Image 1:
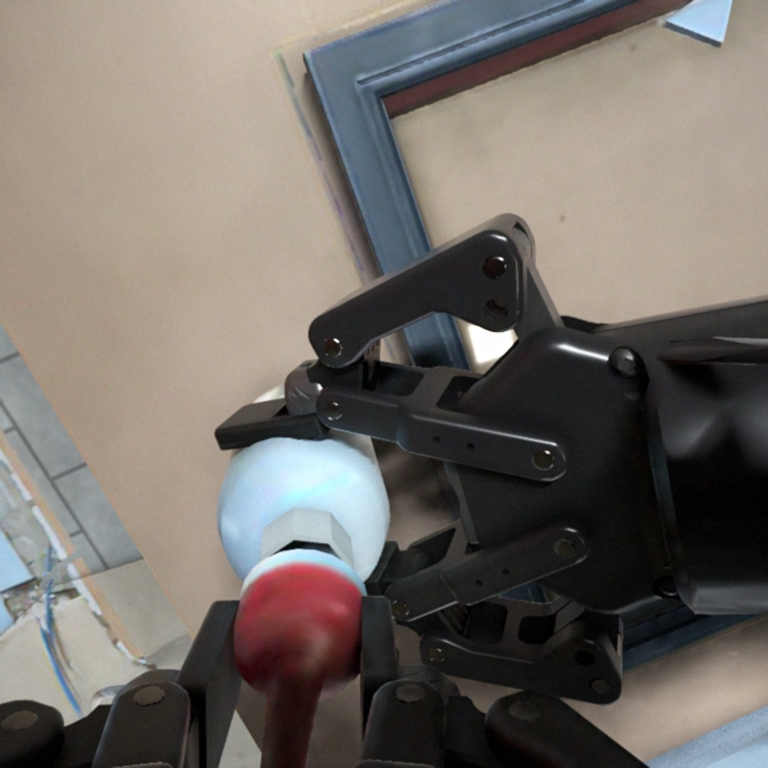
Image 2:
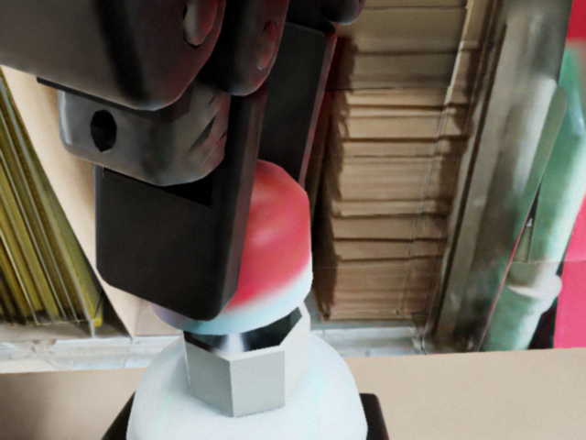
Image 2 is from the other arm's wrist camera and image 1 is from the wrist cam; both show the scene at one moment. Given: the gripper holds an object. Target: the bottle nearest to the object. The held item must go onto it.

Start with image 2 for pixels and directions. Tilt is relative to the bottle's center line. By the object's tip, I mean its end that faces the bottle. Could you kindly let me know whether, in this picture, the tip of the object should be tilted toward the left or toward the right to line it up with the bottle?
The tip should be tilted toward the left.
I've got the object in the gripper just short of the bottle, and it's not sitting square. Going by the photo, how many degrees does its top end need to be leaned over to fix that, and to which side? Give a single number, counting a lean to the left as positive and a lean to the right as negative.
-2°
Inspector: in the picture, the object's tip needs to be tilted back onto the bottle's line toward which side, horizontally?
Left
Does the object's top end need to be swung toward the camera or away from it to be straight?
The top end needs to be swung toward the camera.
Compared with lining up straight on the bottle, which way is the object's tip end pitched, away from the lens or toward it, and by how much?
Toward the lens, 6°
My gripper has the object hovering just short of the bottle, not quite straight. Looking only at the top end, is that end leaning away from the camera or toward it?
Away from the camera.
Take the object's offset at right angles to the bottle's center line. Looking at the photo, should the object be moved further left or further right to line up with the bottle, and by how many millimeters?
Further right, 1.8 mm
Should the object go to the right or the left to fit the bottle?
It should go to the right.
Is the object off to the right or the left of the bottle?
It's off to the left.
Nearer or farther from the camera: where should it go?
nearer
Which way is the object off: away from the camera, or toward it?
away
